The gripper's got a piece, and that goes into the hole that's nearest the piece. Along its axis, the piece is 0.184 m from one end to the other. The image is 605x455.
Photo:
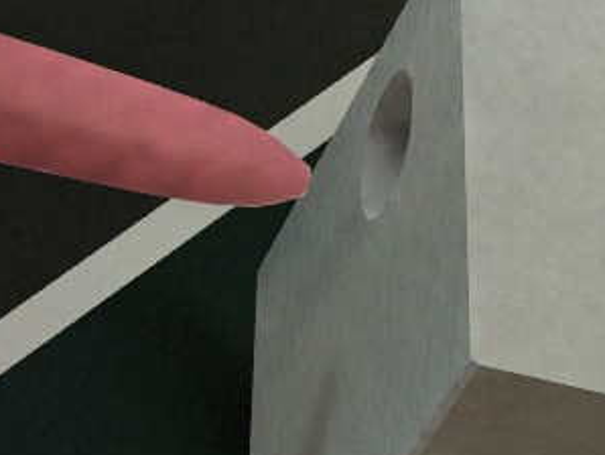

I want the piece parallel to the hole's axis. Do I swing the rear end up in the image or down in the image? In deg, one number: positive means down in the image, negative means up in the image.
1
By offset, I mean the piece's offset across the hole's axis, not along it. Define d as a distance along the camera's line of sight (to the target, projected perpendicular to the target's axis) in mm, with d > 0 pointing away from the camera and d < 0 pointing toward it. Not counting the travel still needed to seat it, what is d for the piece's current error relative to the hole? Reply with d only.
-3.2
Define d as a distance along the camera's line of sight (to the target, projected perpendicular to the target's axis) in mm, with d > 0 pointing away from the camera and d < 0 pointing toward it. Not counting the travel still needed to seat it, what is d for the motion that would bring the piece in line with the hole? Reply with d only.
3.2
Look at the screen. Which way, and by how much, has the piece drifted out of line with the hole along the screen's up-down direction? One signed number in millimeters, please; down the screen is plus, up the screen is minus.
+5.1 mm
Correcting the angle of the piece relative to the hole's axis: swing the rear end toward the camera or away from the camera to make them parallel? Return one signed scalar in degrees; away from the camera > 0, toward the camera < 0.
0
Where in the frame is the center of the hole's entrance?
(386, 143)
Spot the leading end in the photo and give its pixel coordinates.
(306, 181)
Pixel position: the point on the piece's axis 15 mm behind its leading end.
(150, 139)
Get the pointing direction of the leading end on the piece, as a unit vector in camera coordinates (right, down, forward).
[0.92, 0.28, 0.29]
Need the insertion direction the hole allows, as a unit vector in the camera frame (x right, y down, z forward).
[0.92, 0.26, 0.28]
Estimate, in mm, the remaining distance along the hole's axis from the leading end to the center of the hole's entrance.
7.4 mm
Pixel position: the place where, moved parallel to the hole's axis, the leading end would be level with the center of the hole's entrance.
(381, 200)
